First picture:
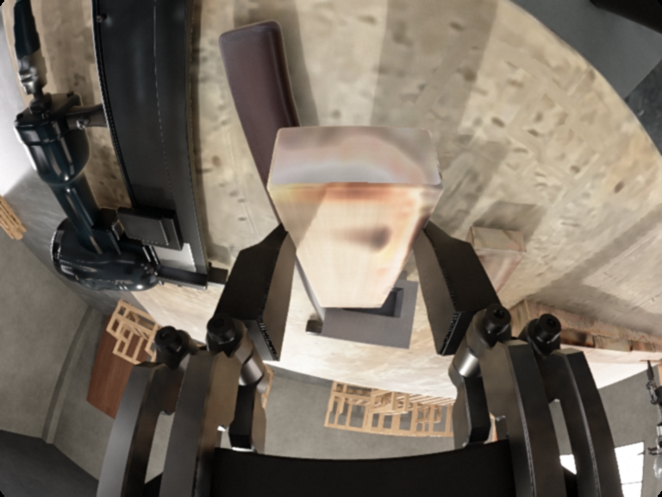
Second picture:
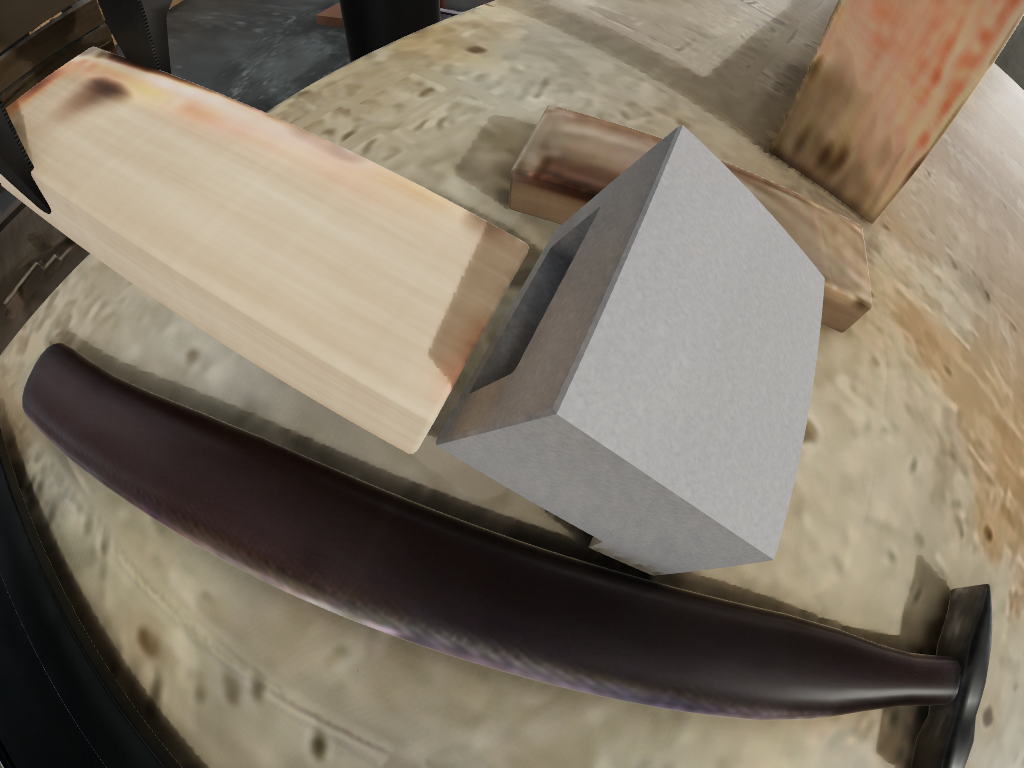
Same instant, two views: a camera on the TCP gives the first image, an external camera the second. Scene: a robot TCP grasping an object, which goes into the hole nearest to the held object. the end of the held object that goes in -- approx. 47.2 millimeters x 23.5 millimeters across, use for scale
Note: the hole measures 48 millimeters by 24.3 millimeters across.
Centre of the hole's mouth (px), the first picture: (373, 299)
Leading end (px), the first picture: (350, 293)
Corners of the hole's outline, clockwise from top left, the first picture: (346, 279), (404, 288), (400, 318), (341, 309)
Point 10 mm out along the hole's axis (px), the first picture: (374, 298)
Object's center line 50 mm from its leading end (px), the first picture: (351, 273)
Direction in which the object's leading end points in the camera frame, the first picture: [0.06, 0.39, 0.92]
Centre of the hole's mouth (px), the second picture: (536, 297)
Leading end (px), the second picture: (473, 348)
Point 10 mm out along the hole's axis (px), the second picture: (500, 271)
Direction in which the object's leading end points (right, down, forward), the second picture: [0.87, 0.48, 0.12]
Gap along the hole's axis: 6.2 mm
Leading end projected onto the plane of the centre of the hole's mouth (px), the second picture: (497, 364)
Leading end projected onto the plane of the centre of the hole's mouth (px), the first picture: (351, 293)
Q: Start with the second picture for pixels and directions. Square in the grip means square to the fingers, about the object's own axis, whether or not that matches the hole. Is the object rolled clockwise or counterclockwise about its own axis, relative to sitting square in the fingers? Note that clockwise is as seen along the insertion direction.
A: Clockwise
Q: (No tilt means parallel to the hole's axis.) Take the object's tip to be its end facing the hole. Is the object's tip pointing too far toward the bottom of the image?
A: No
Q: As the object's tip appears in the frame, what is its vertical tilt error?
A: Tip tilted up
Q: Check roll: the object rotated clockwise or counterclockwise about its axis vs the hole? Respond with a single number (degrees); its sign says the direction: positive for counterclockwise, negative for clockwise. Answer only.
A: 9
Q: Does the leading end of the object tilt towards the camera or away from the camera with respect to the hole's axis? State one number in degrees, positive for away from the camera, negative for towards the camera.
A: -8
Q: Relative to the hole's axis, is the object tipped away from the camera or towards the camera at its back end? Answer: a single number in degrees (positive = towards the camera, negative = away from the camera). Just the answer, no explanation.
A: -8
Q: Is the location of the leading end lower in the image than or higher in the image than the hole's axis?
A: Lower
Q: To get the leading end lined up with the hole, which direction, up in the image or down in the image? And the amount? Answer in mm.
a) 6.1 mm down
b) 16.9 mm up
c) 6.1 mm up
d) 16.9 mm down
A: b
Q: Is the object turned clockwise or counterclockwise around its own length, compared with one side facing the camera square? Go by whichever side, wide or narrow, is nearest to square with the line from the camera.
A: Counterclockwise
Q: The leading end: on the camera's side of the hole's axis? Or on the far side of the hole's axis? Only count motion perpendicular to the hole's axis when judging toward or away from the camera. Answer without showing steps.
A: Camera's side
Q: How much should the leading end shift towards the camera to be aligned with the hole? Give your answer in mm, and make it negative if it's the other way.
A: -7.2
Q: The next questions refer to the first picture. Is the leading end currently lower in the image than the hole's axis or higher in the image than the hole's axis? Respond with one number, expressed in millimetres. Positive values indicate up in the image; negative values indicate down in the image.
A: 4.8
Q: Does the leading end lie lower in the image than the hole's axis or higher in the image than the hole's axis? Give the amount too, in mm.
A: Higher, 4.8 mm
